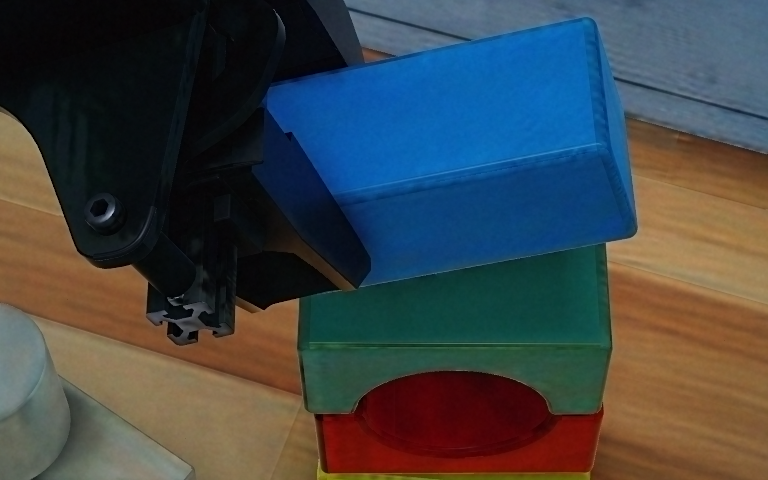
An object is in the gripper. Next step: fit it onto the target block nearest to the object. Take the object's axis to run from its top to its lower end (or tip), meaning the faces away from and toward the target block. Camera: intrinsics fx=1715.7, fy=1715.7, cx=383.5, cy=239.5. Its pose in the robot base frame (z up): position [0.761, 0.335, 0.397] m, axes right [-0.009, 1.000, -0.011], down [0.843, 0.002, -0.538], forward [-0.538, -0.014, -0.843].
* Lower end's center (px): (468, 203)
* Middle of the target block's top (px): (454, 280)
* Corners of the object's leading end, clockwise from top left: (311, 170), (624, 108), (640, 240), (311, 299)
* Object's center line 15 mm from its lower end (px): (446, 158)
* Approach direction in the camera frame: [0.01, 0.54, 0.84]
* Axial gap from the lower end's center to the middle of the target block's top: 26.9 mm
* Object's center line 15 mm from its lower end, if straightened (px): (470, 155)
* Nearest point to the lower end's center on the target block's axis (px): (457, 203)
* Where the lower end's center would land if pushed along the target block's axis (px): (464, 280)
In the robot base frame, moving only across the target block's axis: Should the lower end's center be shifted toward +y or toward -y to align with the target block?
-y
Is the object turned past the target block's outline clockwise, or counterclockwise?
counterclockwise
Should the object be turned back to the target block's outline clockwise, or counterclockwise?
clockwise
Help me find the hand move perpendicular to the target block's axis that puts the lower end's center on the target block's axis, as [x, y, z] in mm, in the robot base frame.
[0.0, -2.0, 0.0]
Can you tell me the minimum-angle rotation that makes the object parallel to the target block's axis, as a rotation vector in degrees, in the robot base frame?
[-17, 0, 0]
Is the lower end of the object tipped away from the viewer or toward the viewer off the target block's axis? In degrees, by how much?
1 degree away
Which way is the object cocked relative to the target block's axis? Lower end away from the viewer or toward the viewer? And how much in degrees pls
1 degree away
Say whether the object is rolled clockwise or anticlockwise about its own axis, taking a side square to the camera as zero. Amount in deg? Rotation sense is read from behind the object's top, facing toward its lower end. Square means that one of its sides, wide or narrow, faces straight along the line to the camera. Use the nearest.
18 degrees clockwise
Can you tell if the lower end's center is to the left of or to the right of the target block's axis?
Right
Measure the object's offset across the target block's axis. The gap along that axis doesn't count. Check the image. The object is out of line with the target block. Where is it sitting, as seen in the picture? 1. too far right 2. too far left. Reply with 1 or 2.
1
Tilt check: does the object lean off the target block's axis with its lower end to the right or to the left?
Right
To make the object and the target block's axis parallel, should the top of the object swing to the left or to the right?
Right
